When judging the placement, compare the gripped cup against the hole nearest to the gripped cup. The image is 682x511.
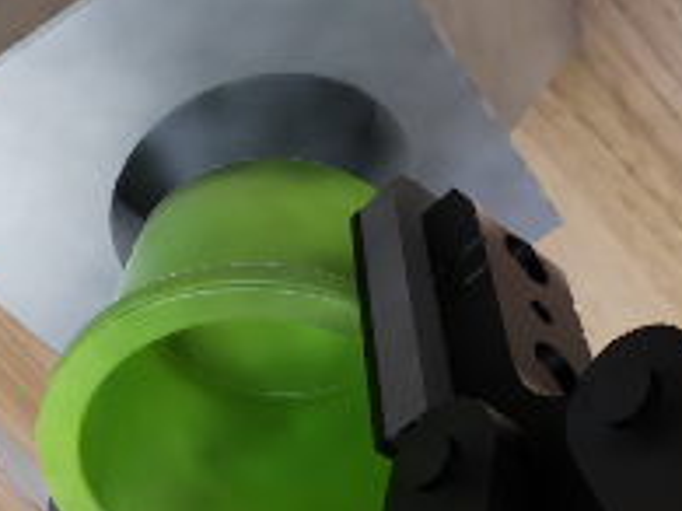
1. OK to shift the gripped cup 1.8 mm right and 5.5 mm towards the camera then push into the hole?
No. Tilt the gripped cup's tail end 14° right and 8° away from the camera, pivoting on its leading end. Then make that move, and push it straight in.
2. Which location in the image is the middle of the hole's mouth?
(266, 208)
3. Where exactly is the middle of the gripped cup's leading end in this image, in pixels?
(278, 280)
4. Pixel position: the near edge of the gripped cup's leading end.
(240, 157)
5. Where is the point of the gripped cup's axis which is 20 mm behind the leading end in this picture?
(269, 378)
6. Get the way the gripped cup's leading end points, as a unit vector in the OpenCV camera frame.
[0.05, -0.54, 0.84]
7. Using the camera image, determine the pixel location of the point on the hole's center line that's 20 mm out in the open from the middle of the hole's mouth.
(300, 301)
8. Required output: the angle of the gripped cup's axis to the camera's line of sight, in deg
37
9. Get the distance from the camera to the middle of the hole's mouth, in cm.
17.0 cm
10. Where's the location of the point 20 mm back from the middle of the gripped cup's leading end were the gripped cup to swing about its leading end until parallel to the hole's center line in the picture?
(313, 384)
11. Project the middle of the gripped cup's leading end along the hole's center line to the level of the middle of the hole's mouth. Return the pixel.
(264, 240)
